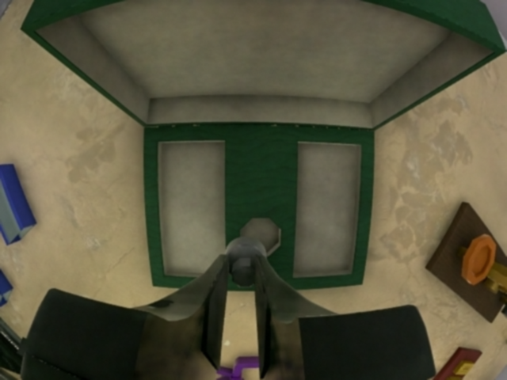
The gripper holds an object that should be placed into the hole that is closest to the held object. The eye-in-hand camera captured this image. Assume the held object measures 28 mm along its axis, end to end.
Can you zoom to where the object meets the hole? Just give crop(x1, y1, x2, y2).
crop(190, 180, 330, 320)
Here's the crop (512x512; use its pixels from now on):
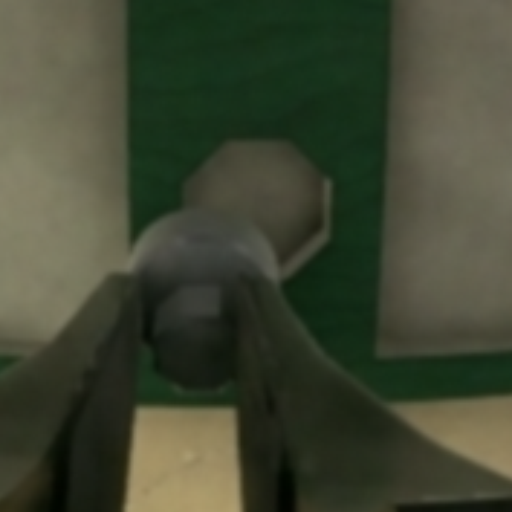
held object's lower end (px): (203, 272)
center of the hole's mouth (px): (257, 213)
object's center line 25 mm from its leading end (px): (200, 348)
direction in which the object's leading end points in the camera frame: [-0.01, -0.23, 0.97]
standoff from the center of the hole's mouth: 21.2 mm
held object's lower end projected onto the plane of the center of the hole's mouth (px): (203, 234)
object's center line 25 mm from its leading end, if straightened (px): (202, 330)

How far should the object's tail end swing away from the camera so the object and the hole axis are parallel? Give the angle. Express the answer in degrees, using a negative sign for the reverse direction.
-7

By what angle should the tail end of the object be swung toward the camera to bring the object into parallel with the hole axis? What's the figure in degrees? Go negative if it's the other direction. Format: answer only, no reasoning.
7

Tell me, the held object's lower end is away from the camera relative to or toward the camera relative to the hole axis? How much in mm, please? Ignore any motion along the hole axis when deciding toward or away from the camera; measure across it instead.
away, 3.5 mm
